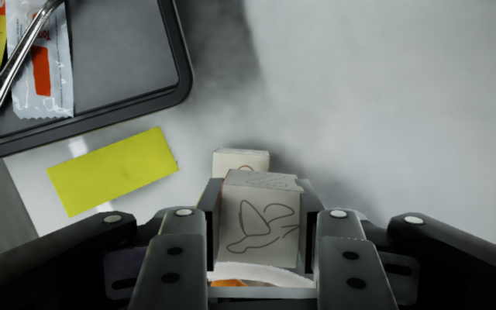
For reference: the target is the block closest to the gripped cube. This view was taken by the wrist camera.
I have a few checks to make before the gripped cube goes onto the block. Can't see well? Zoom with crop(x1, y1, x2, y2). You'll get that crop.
crop(160, 100, 330, 270)
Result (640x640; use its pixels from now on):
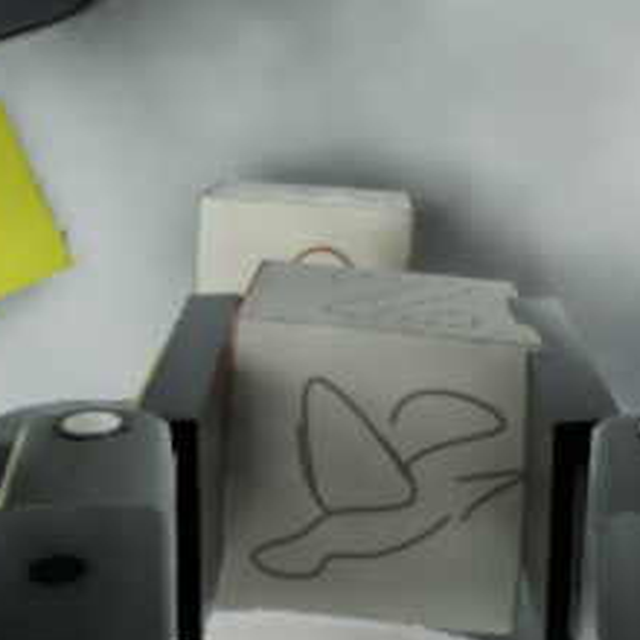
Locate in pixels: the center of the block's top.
(300, 308)
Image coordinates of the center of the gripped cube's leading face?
(378, 389)
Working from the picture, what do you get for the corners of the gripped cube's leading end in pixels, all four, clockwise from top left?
(262, 257), (517, 282), (490, 519), (243, 493)
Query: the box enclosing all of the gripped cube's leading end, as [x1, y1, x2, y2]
[243, 257, 517, 519]
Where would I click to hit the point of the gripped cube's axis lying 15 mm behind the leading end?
(377, 430)
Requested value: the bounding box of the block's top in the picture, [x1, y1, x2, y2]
[184, 193, 418, 422]
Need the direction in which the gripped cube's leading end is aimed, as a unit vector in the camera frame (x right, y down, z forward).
[0.04, -0.14, 0.99]
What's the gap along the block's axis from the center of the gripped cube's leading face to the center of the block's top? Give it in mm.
Can't tell exactly from nearly end-on: probably 11 to 29 mm. A look from the side would help.
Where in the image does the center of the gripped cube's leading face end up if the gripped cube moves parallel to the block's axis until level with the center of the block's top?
(378, 349)
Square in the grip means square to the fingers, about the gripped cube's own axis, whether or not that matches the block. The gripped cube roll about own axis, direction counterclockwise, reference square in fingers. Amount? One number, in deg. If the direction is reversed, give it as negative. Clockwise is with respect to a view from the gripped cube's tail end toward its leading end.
-5
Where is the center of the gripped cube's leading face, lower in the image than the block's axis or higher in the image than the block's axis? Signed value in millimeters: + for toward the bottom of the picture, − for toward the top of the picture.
5.7
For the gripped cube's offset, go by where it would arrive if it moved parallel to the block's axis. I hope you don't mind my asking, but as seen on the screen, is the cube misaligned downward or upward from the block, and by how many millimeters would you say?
Downward, 5.7 mm
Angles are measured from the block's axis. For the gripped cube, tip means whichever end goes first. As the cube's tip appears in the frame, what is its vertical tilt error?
Tip tilted up
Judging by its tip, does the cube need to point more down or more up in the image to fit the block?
down
